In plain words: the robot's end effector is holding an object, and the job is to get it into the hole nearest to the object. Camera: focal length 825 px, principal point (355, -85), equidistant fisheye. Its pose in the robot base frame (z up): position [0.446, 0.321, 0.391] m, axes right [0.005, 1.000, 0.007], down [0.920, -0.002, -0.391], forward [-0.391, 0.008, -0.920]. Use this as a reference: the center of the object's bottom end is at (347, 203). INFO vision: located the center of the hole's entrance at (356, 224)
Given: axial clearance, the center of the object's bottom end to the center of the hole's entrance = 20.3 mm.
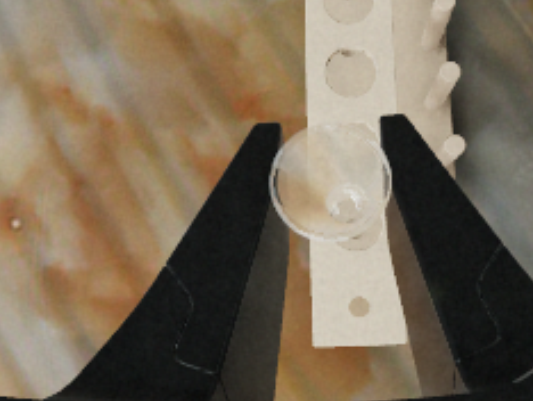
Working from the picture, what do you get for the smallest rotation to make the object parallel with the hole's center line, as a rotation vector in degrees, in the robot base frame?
[-1, -2, 0]

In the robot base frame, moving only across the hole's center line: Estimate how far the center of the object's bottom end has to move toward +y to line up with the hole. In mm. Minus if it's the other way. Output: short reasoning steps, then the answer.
Move to the right ≈ 3.2 mm, along [0.01, 1.00, 0.00]
Move toward the bottom of the picture ≈ 6.4 mm, along [1.00, -0.01, 0.00]
y: 3.2 × 1.0 + 6.4 × -0.01 = 3.1 mm
Final answer: 3.1

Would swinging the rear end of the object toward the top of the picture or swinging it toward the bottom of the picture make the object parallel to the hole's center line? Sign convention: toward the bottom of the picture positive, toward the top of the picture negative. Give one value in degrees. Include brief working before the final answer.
Leading end at (347, 203)
50 mm back along its center line: (345, 200)
If it were straight, that would be at (347, 194)
The difference has a component of 6.2 px toward the bottom of the picture
At about 3.48 px/mm, that's 6.2 / 3.48 = 1.8 mm
Its rear end leans asin(1.8 / 50) = 2° that way, so its leading end points toward the top of the picture
Final answer: -2

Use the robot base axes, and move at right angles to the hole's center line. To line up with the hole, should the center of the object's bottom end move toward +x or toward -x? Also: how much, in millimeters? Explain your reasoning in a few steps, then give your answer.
Move to the right ≈ 3.2 mm, along [0.01, 1.00, 0.00]
Move toward the bottom of the picture ≈ 6.4 mm, along [1.00, -0.01, 0.00]
x: 3.2 × 0.01 + 6.4 × 1.0 = 6.4 mm
Final answer: +x, 6.4 mm

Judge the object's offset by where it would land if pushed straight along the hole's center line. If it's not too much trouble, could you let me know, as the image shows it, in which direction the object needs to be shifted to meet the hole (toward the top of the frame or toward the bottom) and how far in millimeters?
Toward the bottom of the frame, 6.4 mm

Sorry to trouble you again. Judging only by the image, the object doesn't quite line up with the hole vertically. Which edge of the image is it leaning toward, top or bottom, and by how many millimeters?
Top, 6.4 mm

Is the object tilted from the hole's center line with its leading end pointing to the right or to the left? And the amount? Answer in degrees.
Right, 1°

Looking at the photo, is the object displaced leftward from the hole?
Yes

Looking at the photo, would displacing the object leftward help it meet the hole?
No

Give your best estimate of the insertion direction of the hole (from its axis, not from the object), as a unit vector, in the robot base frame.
[0.00, 0.00, -1.00]

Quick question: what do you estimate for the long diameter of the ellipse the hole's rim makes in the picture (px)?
54 px

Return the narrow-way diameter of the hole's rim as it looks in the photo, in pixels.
52 px

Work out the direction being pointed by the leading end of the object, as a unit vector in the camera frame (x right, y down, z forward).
[0.00, 0.36, 0.93]

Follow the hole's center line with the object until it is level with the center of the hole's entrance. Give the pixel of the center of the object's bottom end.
(347, 206)

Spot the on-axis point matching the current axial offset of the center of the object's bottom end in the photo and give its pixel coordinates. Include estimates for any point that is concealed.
(356, 222)
